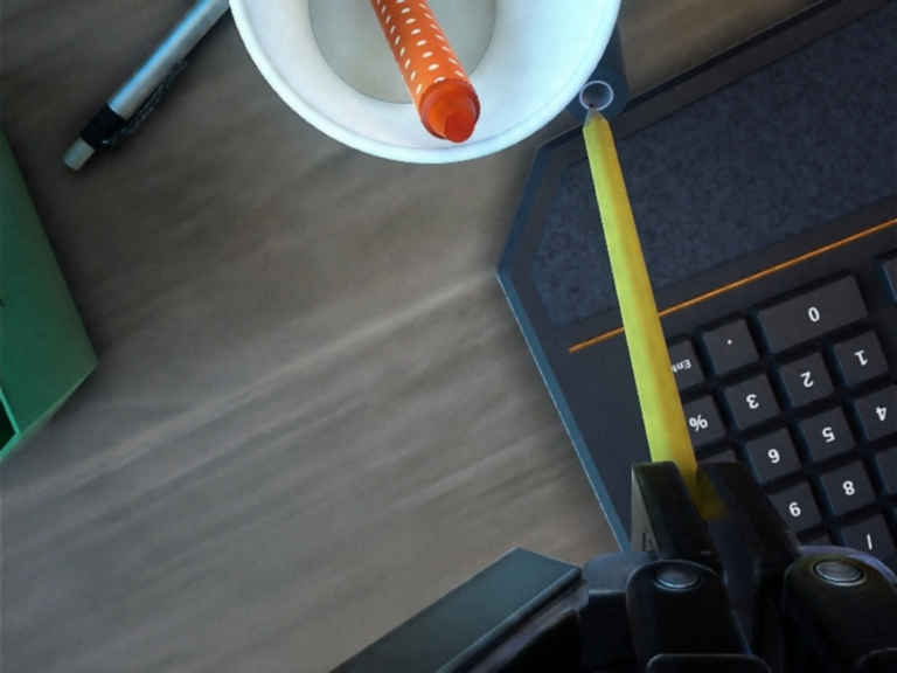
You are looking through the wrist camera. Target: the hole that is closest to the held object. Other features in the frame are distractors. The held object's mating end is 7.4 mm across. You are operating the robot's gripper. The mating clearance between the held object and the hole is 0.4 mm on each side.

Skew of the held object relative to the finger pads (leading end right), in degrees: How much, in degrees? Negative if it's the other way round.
0
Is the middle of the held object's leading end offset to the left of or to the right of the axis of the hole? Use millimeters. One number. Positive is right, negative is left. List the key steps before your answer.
Leading end at x=590, y=104, hole at x=596, y=95
Gap along the axis ≈ 6.5 mm
Pushed straight in, it lands at x=589, y=92
Its miss has a component of 6.5 px left
Scale that way ≈ 3.57 px/mm
Offset = 6.5 / 3.57 = 1.8 mm
Answer: -1.8
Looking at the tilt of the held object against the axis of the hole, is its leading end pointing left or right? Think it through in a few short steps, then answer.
Leading end at x=590, y=104
50 mm back along its center line: x=611, y=193
If it were straight, that would be at x=602, y=213
The difference has a component of 11.0 px right
At about 4.18 px/mm, that's 11.0 / 4.18 = 2.6 mm
Its rear end leans asin(2.6 / 50) = 3° that way, so its leading end points left
Answer: left
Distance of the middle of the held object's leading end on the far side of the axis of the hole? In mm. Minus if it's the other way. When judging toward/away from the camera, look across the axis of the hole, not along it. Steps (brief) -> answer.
Leading end at x=590, y=104, hole at x=596, y=95
Gap along the axis ≈ 6.5 mm
Pushed straight in, it lands at x=589, y=92
Its miss has a component of 4.8 px to the near side
Scale that way ≈ 3.08 px/mm
Offset = 4.8 / 3.08 = 1.6 mm
Answer: -1.6
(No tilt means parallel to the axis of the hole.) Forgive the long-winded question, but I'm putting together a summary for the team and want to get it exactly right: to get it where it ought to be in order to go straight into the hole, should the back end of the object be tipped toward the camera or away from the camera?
Away
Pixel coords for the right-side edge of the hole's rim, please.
x=611, y=93
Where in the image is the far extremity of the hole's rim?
x=597, y=108
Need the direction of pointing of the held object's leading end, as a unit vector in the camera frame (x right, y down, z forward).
[0.01, -0.61, 0.80]
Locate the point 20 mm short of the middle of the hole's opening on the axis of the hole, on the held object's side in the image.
x=600, y=134
